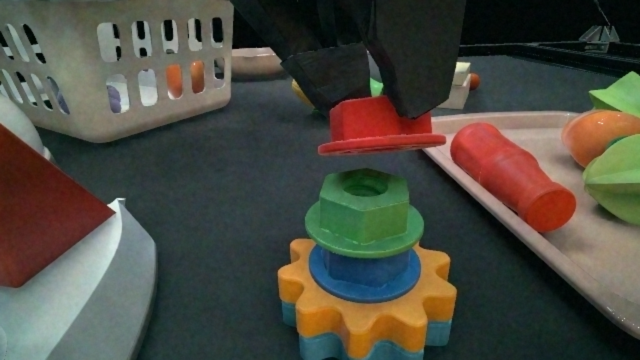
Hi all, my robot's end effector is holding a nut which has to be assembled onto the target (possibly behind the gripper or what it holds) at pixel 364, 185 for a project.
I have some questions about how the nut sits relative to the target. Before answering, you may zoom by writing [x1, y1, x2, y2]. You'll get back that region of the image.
[290, 50, 520, 280]
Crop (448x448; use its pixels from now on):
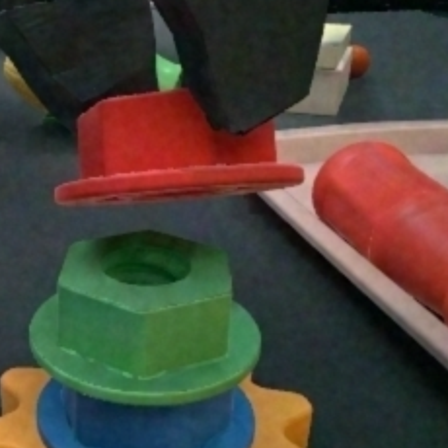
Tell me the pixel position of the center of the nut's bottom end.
(176, 195)
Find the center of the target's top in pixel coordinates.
(145, 264)
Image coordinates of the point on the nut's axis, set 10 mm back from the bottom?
(171, 124)
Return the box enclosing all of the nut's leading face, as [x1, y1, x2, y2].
[55, 182, 305, 206]
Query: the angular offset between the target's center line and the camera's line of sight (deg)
64 deg
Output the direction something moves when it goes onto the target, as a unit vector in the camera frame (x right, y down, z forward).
[0.02, 0.90, 0.43]
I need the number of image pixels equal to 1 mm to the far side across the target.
3.1
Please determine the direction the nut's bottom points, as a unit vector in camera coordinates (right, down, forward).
[0.07, 1.00, 0.02]
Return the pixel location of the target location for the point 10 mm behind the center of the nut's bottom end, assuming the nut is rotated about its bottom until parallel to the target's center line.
(180, 125)
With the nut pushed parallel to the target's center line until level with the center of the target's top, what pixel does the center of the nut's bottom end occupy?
(173, 257)
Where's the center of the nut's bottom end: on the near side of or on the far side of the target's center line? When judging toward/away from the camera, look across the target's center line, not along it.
Far side
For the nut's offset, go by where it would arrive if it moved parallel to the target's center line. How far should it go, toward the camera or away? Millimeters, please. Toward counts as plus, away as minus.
+3 mm
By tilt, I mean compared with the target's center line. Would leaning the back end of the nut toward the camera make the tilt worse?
No
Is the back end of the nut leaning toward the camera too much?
No
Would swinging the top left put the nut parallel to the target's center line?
No
